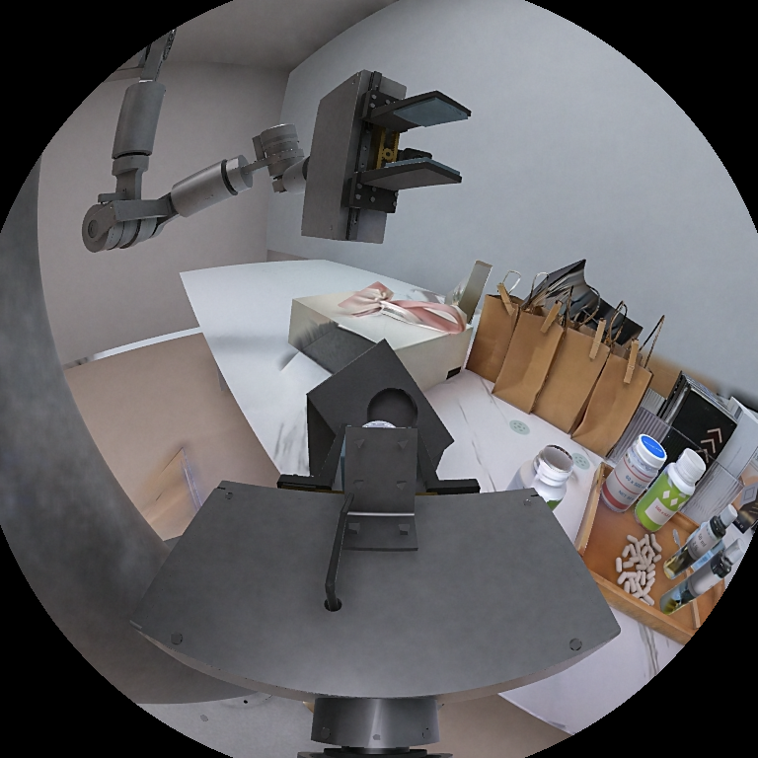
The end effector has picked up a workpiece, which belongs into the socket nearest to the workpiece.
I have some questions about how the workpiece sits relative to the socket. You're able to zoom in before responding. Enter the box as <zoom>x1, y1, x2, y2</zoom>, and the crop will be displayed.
<zoom>250, 340, 450, 540</zoom>
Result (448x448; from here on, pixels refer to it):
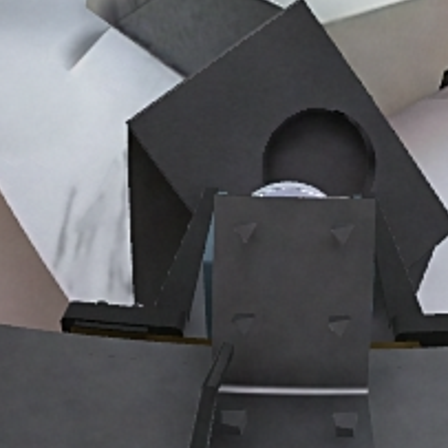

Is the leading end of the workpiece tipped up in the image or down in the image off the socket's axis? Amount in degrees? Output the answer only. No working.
2° up

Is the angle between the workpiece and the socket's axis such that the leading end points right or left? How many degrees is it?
11° right

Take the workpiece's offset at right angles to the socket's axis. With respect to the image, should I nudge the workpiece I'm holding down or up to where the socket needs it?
up

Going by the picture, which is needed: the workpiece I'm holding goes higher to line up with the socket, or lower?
higher

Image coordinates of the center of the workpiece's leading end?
(288, 238)

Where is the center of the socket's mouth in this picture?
(320, 166)

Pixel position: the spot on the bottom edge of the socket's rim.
(319, 225)

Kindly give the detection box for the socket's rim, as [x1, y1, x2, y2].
[261, 107, 376, 224]

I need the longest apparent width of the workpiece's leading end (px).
116

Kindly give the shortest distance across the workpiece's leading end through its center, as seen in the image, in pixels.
110

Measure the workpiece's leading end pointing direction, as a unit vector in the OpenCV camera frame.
[-0.01, 0.00, 1.00]

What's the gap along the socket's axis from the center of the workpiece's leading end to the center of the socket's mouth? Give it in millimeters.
Can't tell exactly from this far: roughly 3 to 25 mm. A closer look would help.

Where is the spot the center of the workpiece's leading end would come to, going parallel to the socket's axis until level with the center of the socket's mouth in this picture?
(283, 234)
